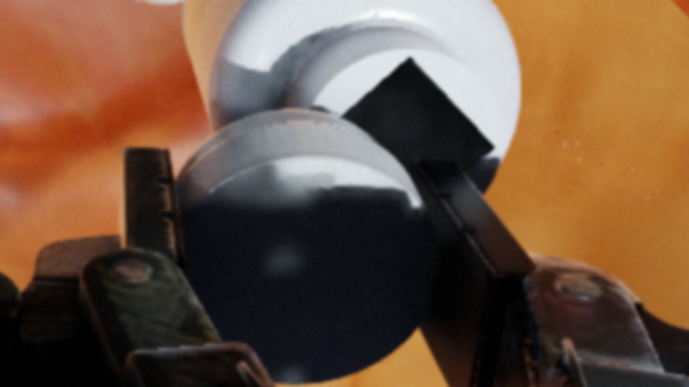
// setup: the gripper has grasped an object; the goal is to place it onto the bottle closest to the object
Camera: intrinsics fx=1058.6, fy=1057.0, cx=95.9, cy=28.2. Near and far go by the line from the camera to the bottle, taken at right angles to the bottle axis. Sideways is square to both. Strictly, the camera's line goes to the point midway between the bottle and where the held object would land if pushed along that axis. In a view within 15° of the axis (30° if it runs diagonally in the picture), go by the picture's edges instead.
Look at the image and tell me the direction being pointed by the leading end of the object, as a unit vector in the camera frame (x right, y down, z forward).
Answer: [0.01, -0.40, 0.92]
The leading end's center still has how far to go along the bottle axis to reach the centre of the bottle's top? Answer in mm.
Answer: 4.0 mm
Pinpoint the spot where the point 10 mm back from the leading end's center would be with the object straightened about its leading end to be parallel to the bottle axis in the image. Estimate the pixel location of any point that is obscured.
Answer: [296, 240]
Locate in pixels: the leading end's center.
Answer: [284, 212]
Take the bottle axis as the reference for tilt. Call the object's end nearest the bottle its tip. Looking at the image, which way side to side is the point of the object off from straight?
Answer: Right
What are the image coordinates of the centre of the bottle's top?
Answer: [401, 146]
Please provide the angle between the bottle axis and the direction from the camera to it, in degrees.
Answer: 26
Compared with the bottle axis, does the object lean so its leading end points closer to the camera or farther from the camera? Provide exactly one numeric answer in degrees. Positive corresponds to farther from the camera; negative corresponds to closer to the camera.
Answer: -7
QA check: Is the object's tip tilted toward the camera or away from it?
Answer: The tip is tilted 7° toward the camera.
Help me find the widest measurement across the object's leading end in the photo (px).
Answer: 234
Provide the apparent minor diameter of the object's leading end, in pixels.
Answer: 195
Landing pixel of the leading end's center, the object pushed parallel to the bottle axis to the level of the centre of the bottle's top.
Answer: [280, 201]
